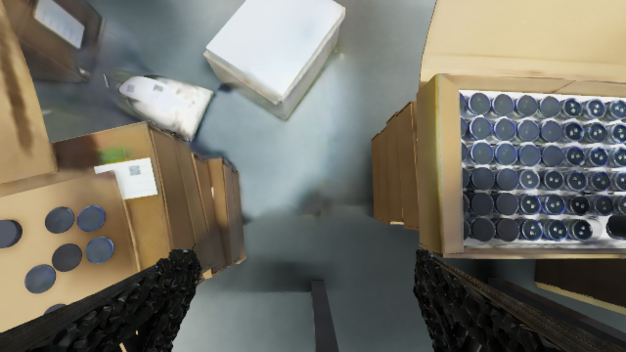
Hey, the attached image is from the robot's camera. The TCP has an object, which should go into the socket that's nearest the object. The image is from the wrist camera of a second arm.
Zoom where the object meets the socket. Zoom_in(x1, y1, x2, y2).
zoom_in(526, 190, 626, 290)
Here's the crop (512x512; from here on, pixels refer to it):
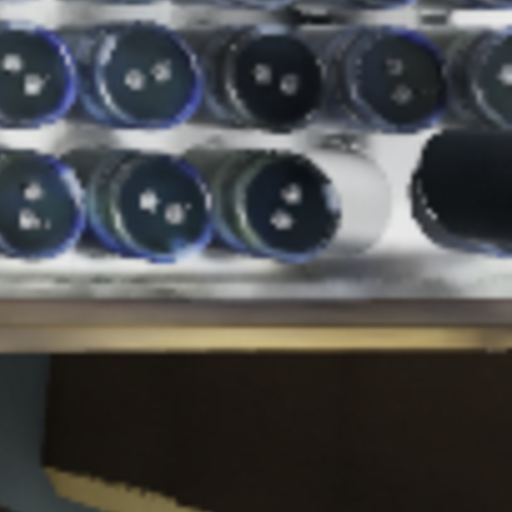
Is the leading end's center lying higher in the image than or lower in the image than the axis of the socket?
higher
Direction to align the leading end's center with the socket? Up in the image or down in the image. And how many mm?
10 mm down
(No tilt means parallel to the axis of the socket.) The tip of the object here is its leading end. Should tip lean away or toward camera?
away
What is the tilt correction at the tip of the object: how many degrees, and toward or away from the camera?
6.3° away from the camera
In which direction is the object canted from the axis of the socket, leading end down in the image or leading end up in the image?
down
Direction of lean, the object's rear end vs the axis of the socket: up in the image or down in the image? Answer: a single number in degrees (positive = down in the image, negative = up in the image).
-5.6
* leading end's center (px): (460, 184)
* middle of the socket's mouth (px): (339, 199)
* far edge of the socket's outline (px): (392, 205)
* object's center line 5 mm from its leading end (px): (482, 185)
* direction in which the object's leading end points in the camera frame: [-0.15, 0.16, 0.98]
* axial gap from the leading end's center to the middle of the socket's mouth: 26 mm
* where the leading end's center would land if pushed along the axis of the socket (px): (356, 173)
